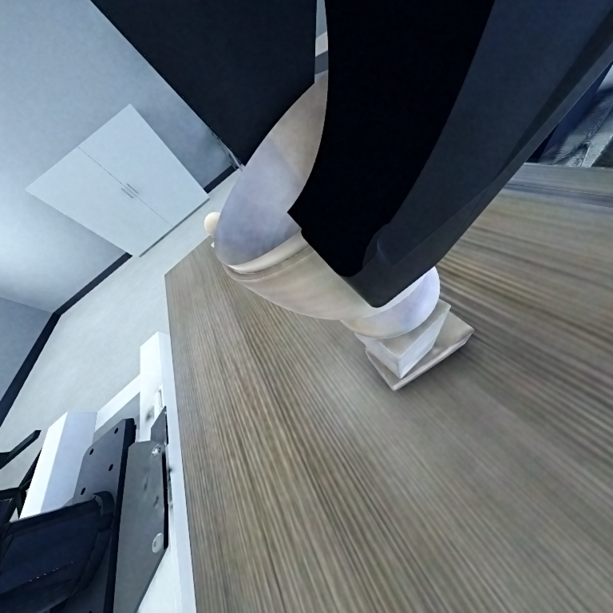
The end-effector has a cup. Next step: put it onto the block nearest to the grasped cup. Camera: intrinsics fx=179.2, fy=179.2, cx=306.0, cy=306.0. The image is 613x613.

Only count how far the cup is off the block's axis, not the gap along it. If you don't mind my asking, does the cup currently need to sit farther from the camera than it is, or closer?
closer
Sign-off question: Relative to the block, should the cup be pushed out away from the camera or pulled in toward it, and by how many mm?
In toward the camera, 5.6 mm
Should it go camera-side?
Yes.
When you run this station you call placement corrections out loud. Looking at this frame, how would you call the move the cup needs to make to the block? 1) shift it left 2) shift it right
2
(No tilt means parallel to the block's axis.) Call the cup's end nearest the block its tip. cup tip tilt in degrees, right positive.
12
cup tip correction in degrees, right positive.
-12
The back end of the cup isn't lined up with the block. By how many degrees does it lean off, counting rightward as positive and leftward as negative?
-12°
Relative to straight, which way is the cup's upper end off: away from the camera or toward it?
Its upper end is off toward the camera.
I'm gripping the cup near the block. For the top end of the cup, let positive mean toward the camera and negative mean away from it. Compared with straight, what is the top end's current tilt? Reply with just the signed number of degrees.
7
